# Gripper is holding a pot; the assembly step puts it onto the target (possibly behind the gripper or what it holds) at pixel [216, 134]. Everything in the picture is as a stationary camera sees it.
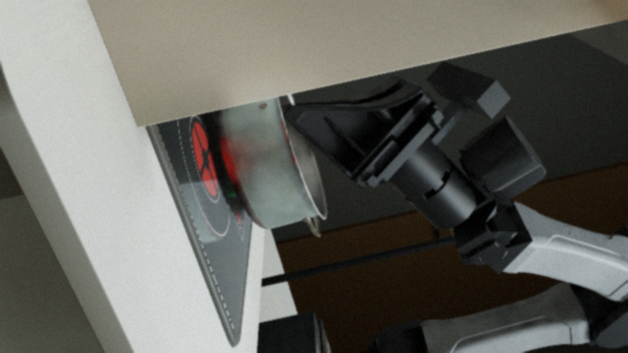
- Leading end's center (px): (239, 165)
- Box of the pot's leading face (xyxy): [214, 106, 262, 224]
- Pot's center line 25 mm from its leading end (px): (269, 155)
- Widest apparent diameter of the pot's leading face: 125 px
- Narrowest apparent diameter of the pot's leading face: 28 px
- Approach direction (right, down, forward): [-0.97, 0.23, 0.07]
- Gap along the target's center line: 0.0090 m
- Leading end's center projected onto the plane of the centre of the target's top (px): (228, 167)
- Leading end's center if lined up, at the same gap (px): (227, 131)
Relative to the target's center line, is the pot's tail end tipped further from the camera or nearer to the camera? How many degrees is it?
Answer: 3° nearer
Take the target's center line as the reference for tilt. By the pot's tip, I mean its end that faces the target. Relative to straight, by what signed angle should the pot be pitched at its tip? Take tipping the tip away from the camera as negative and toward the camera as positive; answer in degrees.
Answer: +3°
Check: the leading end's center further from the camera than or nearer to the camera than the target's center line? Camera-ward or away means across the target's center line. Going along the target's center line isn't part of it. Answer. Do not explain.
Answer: Further
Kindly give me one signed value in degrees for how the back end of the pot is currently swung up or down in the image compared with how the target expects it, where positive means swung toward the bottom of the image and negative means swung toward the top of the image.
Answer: -5°
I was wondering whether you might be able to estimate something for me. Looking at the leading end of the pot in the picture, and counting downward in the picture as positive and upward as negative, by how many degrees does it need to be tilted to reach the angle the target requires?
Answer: -5°
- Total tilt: 5°
